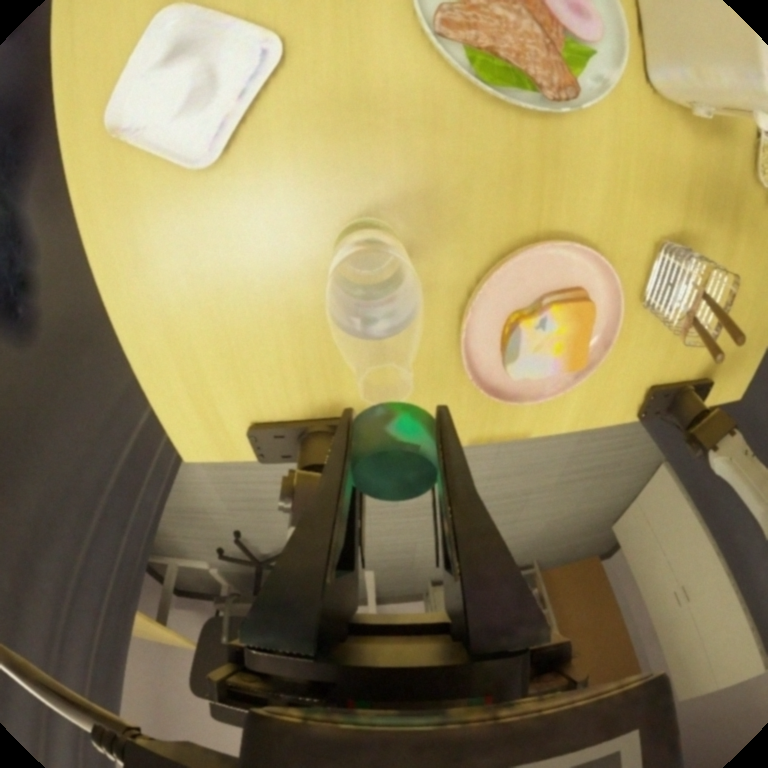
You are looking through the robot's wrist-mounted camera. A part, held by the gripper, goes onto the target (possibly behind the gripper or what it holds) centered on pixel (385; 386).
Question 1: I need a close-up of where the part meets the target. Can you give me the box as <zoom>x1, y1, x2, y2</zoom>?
<zoom>310, 310, 490, 490</zoom>
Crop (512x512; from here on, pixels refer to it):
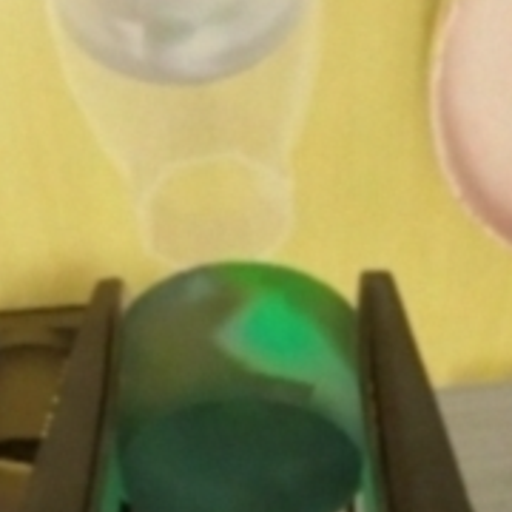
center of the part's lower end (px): (239, 358)
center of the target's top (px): (215, 217)
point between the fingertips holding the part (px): (238, 305)
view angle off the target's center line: 39°
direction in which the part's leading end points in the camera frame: [0.01, -0.61, 0.79]
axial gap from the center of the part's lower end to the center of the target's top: 32 mm
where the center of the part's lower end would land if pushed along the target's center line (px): (217, 199)
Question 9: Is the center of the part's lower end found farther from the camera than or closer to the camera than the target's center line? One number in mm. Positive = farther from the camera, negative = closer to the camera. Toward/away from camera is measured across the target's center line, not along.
-3
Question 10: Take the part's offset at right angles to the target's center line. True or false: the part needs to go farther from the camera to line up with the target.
True
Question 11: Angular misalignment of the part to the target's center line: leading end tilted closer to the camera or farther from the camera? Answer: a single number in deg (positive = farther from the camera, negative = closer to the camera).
1
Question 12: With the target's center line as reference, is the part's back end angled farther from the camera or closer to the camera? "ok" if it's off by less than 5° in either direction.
ok
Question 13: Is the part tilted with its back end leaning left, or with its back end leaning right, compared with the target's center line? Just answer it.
left
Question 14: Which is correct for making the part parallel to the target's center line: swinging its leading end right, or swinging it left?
left
